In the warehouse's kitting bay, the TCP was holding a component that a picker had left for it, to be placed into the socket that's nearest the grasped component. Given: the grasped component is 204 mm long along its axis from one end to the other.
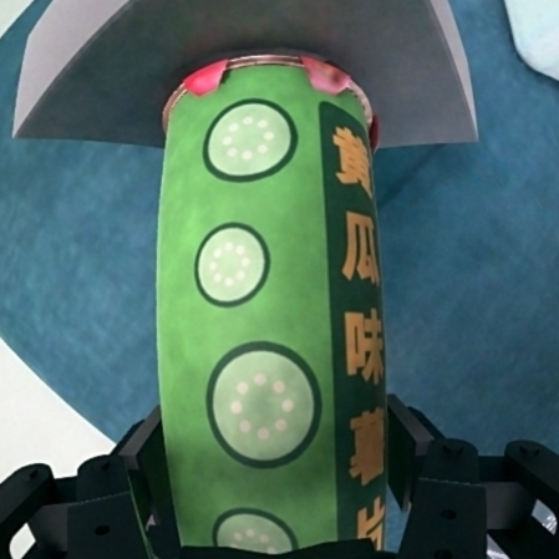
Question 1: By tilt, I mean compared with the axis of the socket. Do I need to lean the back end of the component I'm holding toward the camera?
No.

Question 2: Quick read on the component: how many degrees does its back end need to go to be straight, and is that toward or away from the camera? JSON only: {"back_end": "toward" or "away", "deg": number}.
{"back_end": "away", "deg": 15}

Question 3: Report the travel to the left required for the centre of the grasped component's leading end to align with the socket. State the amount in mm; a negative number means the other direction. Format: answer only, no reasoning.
+4

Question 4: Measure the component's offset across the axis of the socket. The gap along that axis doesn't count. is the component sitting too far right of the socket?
yes

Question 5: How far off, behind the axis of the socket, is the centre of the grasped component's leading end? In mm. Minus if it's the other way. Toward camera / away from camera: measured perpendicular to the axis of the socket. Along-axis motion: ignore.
-3

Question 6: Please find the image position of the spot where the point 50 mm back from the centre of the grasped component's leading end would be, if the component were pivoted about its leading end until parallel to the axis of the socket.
x=277, y=269

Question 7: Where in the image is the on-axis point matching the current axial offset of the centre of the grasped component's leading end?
x=258, y=128

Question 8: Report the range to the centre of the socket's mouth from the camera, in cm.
13.3 cm

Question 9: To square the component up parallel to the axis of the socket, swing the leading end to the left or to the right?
left

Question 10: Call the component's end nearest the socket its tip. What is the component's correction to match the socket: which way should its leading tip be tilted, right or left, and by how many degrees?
Left, 2 degrees

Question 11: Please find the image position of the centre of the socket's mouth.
x=257, y=98

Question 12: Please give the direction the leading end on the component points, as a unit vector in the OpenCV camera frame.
[-0.04, -1.00, -0.03]

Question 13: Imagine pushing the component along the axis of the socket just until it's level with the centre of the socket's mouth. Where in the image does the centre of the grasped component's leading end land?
x=269, y=94

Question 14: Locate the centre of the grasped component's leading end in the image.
x=270, y=124

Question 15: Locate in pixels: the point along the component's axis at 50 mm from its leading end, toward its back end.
x=272, y=266

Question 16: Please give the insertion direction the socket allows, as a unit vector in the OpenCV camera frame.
[-0.05, -0.95, -0.30]

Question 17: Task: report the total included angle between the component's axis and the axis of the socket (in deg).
15°
